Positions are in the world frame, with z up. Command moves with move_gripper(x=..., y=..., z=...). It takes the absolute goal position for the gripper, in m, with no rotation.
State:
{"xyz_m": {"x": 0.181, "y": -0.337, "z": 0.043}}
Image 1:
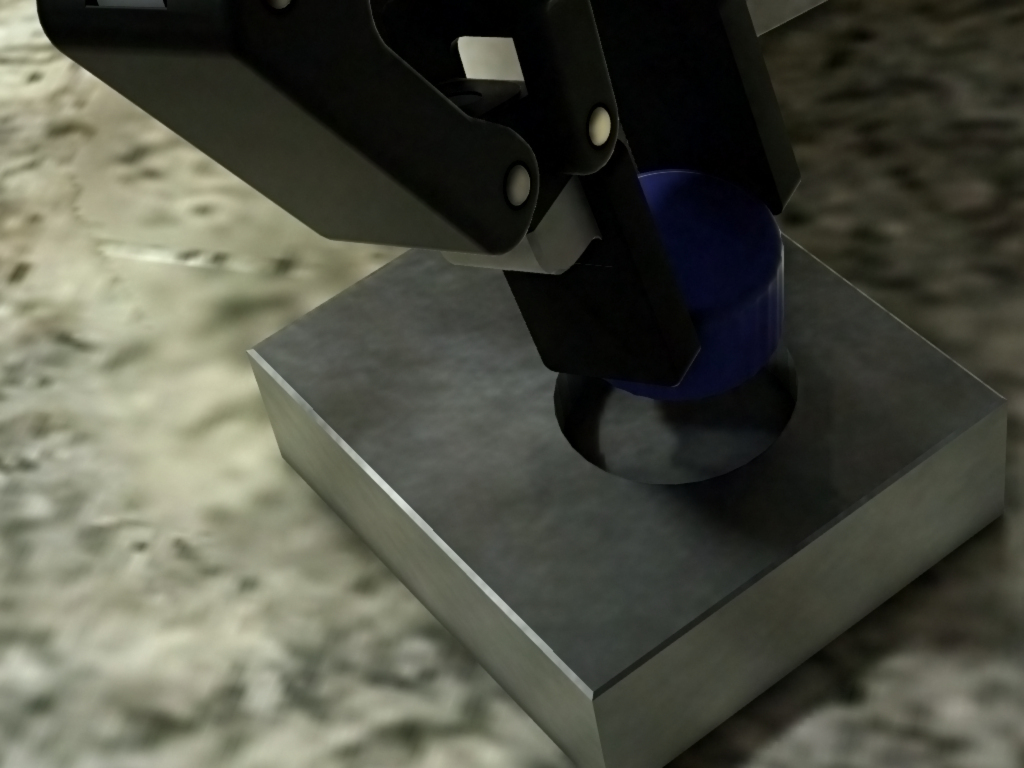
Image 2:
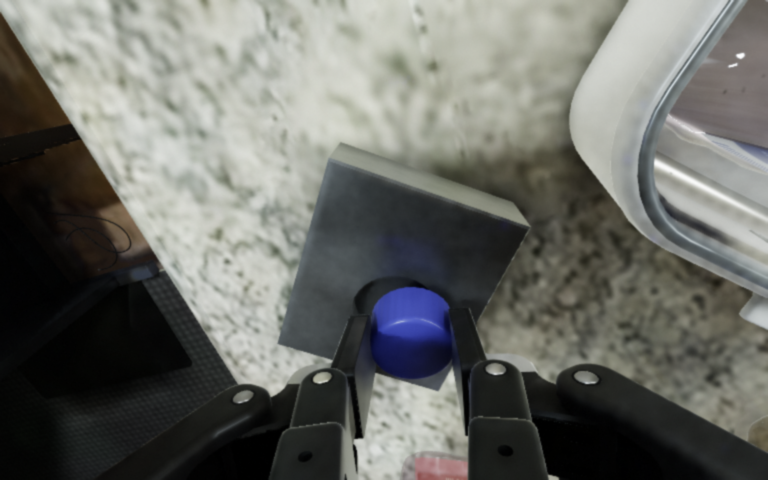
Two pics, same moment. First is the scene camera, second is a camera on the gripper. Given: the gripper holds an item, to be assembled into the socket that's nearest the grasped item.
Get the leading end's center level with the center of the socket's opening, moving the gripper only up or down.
move_gripper(x=0.181, y=-0.337, z=0.036)
